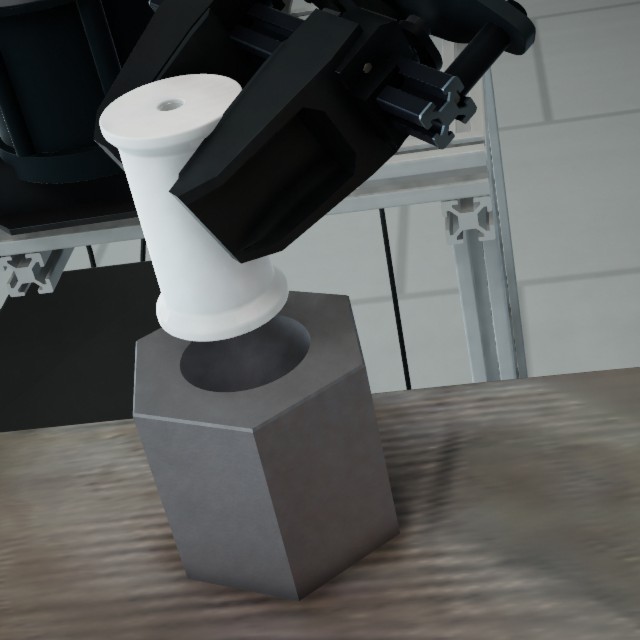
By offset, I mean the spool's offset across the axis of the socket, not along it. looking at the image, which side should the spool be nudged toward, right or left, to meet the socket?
right
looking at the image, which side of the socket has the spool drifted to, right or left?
left
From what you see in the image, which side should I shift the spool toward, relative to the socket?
The right
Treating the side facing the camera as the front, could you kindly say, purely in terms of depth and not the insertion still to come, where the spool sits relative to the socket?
In front of it
